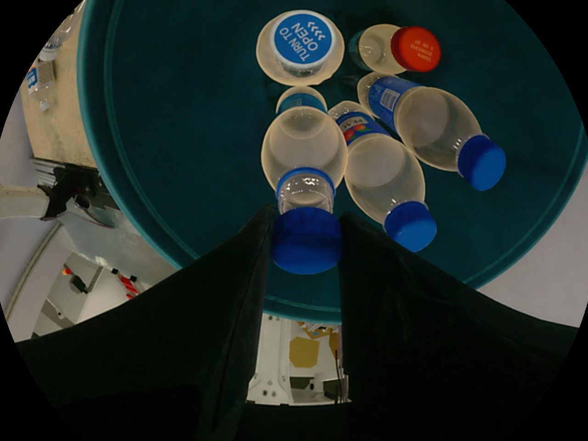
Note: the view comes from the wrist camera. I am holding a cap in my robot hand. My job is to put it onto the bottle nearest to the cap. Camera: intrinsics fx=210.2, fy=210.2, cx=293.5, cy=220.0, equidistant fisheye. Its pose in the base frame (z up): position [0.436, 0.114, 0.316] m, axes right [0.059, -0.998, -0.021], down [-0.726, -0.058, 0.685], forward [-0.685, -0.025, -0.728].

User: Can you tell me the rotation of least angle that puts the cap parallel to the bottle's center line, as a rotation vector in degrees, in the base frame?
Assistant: [-1, 1, 0]
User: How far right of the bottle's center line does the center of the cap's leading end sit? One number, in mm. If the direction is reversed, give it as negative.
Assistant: -0.3
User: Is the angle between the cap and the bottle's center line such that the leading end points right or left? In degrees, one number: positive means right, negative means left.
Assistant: -1
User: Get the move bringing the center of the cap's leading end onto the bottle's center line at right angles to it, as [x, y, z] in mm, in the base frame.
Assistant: [2.1, -0.1, 0.0]
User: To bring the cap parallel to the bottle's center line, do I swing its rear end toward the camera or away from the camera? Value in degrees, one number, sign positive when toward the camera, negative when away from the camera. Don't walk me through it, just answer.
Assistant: 1
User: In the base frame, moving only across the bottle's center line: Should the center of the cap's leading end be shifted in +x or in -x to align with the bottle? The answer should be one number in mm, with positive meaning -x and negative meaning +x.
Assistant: -2.1
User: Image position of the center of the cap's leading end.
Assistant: (306, 233)
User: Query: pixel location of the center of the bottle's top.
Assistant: (306, 210)
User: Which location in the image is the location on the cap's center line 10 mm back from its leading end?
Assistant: (307, 251)
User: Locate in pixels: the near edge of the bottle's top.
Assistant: (305, 189)
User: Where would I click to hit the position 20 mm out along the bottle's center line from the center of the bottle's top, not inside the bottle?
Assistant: (307, 243)
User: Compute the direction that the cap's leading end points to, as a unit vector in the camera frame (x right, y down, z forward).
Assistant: [0.00, -0.70, 0.72]
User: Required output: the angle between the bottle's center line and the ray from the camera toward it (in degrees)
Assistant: 41 degrees
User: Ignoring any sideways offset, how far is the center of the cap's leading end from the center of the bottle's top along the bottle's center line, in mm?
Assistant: 12.4 mm
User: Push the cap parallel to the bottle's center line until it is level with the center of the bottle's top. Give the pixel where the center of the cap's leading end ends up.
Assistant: (305, 214)
